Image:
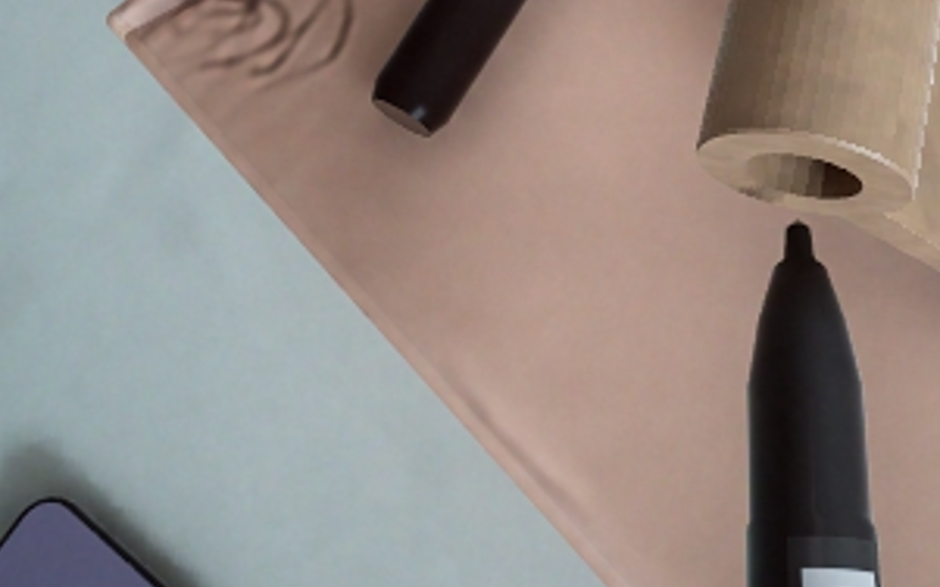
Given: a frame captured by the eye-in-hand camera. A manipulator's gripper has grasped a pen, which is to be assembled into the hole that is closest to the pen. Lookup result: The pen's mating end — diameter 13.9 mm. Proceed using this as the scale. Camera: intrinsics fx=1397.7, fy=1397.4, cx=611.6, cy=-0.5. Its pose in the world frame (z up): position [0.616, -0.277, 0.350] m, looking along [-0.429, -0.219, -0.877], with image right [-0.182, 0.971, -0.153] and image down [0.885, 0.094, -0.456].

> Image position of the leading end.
(797, 218)

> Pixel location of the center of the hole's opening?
(803, 176)

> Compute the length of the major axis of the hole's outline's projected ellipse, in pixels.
121 px

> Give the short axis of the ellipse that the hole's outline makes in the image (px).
40 px

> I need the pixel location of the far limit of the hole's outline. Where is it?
(799, 195)

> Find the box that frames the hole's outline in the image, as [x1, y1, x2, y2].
[744, 153, 863, 199]

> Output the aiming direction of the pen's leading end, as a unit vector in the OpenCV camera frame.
[0.03, -0.86, 0.50]

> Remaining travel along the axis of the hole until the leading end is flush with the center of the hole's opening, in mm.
3.3 mm

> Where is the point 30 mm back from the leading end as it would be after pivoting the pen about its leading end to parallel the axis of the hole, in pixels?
(753, 456)

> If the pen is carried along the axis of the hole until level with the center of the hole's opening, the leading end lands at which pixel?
(801, 194)

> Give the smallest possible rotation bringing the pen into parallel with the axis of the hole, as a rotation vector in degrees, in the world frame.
[0, 3, -12]

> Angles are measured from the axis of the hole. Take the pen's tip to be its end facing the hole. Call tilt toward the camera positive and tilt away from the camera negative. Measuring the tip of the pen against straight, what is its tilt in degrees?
-4°

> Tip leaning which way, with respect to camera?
Away from the camera.

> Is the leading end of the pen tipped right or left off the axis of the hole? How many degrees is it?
left, 12 degrees

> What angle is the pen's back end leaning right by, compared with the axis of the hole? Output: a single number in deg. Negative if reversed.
12

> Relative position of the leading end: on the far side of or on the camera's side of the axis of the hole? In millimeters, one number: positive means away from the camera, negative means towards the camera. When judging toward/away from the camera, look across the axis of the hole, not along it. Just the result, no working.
6.7

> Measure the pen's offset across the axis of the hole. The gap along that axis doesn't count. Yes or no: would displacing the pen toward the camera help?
Yes

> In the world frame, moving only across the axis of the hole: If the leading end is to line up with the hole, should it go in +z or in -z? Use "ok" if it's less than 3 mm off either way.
+z

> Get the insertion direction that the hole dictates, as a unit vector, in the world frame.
[-1.00, 0.05, 0.00]
